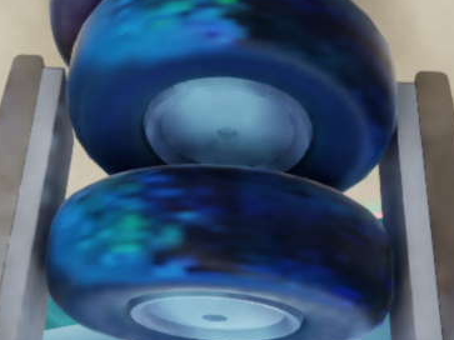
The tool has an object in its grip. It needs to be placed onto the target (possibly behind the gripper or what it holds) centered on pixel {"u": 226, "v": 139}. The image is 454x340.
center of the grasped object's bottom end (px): (219, 216)
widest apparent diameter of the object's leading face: 312 px
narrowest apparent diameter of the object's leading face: 106 px
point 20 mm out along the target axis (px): (217, 274)
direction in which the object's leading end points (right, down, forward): [0.09, -0.87, 0.48]
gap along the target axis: 6.9 mm
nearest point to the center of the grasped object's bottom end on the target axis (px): (223, 182)
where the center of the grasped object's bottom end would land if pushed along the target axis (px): (222, 173)
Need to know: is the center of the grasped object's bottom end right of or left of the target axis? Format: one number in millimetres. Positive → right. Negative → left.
-0.2
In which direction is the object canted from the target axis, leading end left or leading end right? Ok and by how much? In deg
left, 1°
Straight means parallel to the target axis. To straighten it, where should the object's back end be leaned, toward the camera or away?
It should be leaned toward the camera.
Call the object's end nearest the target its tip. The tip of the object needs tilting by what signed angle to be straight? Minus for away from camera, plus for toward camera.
-14°
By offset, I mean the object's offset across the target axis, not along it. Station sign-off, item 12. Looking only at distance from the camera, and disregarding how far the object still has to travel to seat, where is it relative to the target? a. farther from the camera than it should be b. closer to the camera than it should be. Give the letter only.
a
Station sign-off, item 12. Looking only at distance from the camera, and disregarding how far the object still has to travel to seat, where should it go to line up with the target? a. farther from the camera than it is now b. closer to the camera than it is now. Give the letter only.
b
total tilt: 14°
